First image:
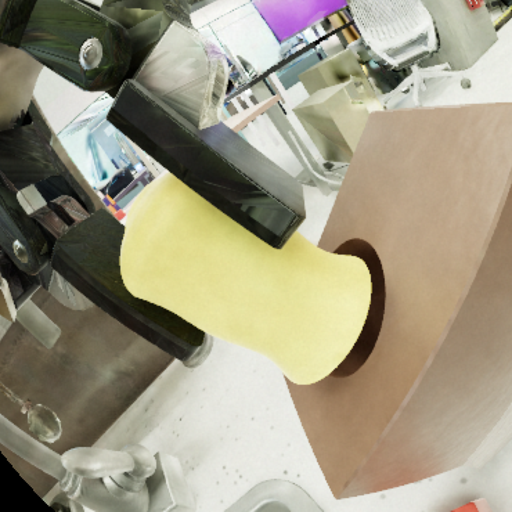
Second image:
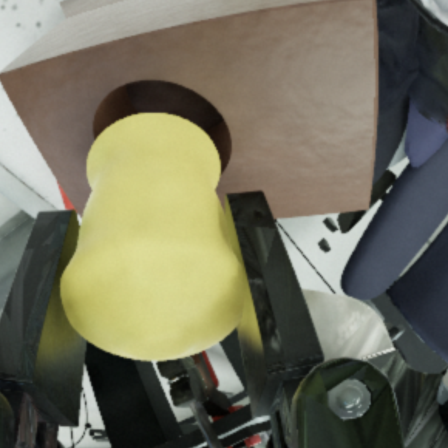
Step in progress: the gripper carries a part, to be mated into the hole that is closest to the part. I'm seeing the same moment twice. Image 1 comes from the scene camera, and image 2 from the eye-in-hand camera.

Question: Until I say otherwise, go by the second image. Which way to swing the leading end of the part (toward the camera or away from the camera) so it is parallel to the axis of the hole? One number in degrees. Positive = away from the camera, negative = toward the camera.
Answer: -12
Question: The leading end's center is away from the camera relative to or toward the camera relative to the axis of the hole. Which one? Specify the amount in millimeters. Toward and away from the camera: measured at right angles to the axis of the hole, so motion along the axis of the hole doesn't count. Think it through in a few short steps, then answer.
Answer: The second image: leading end at (153, 172), hole at (160, 143)
The first image: leading end at (322, 318), hole at (340, 307)
Let g be the gap along the axis, d the offset away from the second image's camera, and s the offset to the right in the second image
s ≈ 0.9 mm
In the second image it looks 7.6 mm out along the axis: 0.65 g + 0.76 d - 0.01 s = 7.6
In the first image it looks 3.9 mm out along the axis: 0.87 g - 0.25 d - 0.42 s = 3.9
Solving: g = 6.3 mm, d = 4.7 mm
Answer: away, 4.7 mm
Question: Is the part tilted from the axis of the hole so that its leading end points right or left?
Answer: left
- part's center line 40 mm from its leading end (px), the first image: (171, 226)
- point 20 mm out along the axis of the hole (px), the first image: (266, 292)
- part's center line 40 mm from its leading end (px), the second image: (154, 304)
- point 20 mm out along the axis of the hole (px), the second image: (140, 199)
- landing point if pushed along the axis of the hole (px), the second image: (158, 156)
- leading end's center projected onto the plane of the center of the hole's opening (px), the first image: (344, 321)
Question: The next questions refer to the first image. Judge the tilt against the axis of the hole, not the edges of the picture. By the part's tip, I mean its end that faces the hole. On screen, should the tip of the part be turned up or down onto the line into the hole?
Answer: up
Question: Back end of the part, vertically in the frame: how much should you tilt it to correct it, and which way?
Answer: 16°, down
